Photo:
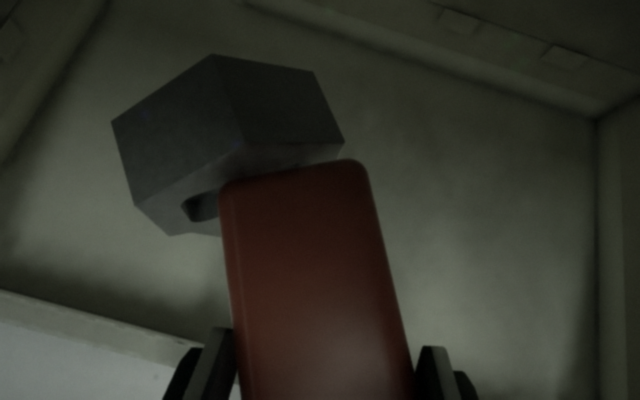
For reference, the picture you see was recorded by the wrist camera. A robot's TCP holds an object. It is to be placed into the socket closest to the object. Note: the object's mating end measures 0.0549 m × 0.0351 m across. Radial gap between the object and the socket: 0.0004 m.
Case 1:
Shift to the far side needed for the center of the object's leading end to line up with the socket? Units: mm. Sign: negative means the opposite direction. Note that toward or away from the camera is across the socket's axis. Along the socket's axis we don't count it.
18

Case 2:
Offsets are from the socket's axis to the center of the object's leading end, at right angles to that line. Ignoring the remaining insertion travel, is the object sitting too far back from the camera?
No.

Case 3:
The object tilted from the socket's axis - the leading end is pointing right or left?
Right

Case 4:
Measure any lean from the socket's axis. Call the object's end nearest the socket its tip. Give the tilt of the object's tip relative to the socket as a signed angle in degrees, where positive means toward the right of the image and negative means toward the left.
+11°

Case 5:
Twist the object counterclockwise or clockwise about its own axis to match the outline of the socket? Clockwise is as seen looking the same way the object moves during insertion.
Clockwise

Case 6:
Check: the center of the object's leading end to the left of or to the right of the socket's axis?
Right

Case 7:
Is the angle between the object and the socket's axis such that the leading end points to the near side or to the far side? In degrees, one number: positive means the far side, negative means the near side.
-1

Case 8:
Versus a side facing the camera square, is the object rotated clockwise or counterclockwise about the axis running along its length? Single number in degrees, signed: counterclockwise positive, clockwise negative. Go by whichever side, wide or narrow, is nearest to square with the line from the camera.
2
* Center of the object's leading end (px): [292, 177]
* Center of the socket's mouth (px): [250, 193]
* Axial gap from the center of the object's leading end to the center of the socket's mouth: 6 mm
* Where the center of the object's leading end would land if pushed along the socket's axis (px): [287, 163]
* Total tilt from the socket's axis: 11 degrees
